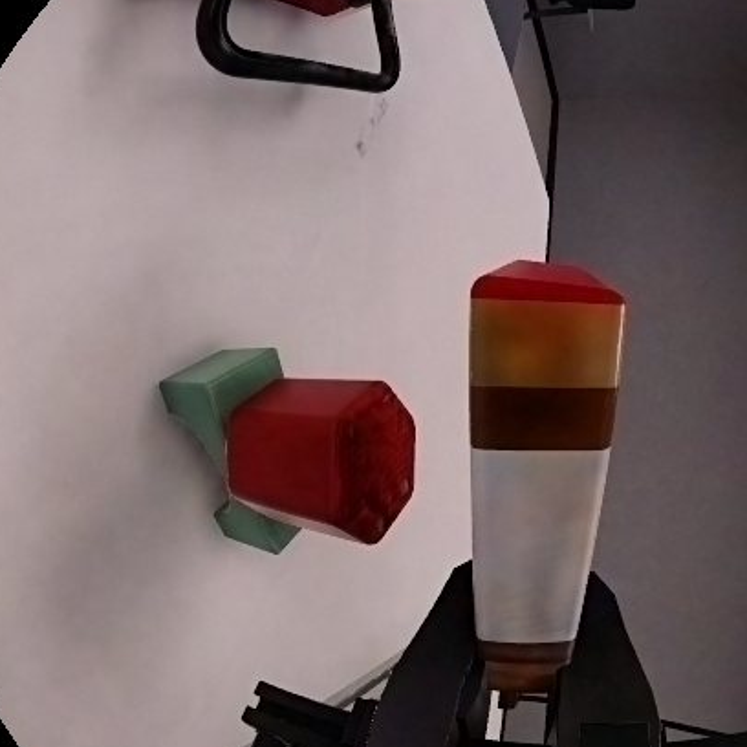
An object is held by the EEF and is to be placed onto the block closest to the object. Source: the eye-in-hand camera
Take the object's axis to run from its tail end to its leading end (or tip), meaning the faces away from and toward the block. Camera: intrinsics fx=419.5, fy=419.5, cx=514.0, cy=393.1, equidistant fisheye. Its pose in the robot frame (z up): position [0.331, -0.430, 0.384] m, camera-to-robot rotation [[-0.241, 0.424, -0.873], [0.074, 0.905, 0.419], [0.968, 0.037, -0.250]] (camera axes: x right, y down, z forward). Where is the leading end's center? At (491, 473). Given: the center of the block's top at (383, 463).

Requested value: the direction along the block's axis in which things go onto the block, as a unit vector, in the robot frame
[0.00, 0.00, -1.00]
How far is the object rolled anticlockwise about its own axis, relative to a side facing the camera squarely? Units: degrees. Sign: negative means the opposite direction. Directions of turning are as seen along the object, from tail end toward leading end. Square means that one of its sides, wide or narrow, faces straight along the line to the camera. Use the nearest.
33
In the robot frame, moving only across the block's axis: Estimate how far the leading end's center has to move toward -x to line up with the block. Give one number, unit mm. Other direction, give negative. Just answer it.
14
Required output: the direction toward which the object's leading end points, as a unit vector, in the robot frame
[0.16, -0.10, -0.98]
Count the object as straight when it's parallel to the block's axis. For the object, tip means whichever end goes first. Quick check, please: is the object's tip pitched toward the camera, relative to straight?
Yes
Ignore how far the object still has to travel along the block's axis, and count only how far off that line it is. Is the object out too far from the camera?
No
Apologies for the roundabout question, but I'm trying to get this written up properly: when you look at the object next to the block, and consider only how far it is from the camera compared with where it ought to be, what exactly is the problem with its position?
It's too close to the camera
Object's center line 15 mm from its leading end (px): (571, 479)
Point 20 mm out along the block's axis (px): (454, 472)
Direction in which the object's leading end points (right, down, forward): [-1.00, -0.06, 0.07]
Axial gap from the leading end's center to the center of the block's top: 35 mm
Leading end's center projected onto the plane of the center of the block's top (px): (340, 455)
